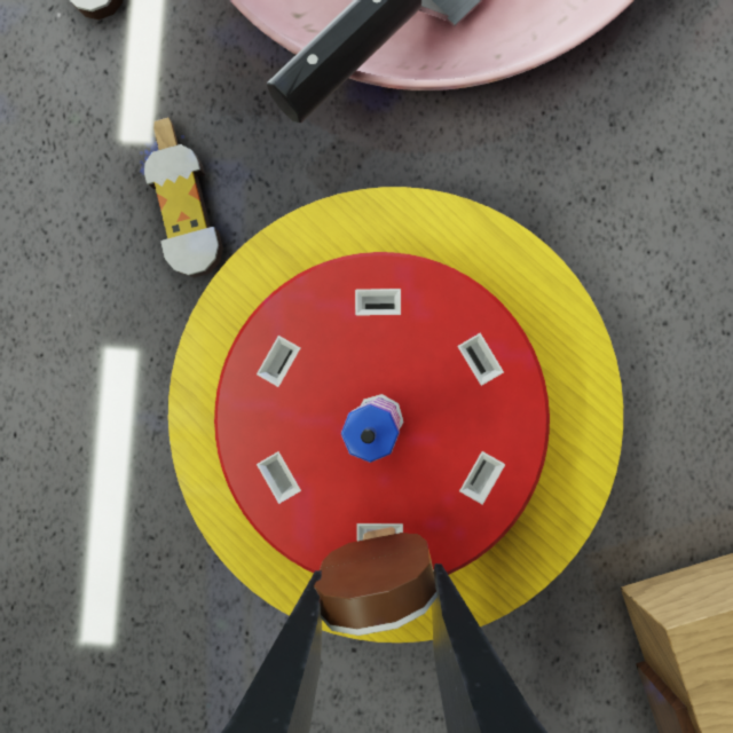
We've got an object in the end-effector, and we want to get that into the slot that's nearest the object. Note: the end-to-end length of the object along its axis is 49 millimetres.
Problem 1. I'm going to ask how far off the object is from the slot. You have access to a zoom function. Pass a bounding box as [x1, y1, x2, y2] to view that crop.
[300, 480, 430, 610]
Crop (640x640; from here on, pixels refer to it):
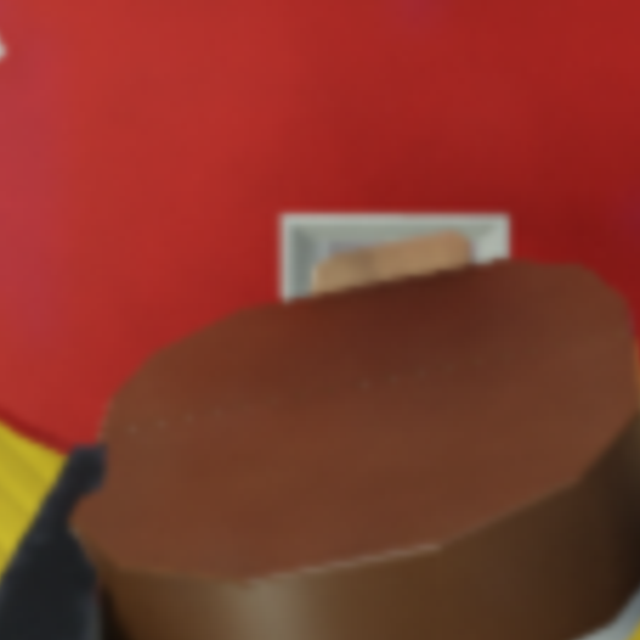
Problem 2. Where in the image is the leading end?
(397, 251)
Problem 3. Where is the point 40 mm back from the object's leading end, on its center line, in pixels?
(371, 558)
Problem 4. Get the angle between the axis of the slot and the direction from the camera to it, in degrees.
14.9°
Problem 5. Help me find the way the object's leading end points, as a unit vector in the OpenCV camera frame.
[0.05, -0.05, 1.00]
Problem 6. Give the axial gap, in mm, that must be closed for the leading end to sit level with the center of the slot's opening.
Unclear from nearly end-on: roughly 9 to 28 mm. A look from the side would settle it.
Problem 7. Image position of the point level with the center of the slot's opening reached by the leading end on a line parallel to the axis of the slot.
(403, 206)
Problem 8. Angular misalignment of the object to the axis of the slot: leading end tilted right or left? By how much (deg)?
Left, 0.2°
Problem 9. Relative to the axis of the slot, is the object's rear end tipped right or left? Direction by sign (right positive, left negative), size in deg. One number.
0.2
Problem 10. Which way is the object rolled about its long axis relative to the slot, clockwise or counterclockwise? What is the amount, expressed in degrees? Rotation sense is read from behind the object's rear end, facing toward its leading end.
Counterclockwise, 11.7°
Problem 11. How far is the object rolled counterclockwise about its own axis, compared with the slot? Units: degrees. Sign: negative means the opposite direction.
11.7
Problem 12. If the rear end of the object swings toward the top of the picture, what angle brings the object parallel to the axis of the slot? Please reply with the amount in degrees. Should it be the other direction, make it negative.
4.8
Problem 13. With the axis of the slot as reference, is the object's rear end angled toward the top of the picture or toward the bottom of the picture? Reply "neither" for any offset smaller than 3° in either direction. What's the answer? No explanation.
Down
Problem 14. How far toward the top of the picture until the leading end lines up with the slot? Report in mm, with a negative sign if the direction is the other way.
-4.6
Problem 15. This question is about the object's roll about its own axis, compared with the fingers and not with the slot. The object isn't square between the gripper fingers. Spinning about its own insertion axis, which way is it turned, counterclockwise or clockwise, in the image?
counterclockwise
